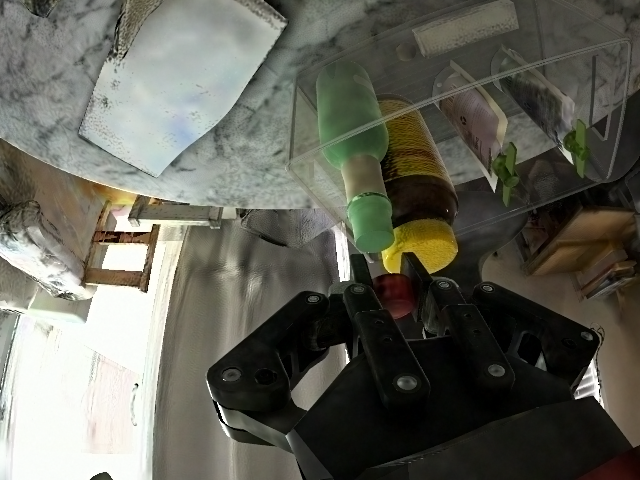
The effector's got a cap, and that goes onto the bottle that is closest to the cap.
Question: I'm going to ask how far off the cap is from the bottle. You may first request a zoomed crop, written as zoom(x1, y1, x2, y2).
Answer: zoom(320, 190, 450, 320)
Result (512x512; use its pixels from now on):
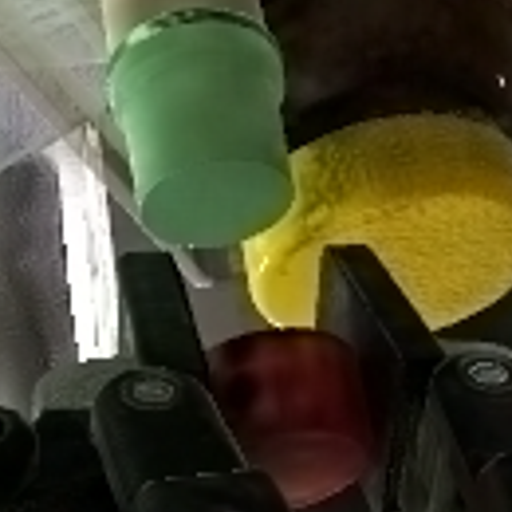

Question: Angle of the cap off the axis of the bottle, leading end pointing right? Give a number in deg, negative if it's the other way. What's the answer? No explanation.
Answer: -1

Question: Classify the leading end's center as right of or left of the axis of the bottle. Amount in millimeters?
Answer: right, 2.3 mm

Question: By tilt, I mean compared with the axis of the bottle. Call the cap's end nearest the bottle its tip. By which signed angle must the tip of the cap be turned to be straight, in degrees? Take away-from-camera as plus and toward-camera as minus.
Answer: -5°

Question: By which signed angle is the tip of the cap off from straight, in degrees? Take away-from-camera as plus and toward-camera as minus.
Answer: +5°

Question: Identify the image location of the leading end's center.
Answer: (264, 379)

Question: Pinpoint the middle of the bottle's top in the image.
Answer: (217, 206)

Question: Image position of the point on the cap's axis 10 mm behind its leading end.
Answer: (277, 449)

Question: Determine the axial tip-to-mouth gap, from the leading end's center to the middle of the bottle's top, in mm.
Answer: 26.6 mm

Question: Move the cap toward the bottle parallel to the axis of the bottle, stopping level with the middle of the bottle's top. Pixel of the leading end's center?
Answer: (234, 204)

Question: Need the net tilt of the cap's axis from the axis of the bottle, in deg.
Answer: 5°
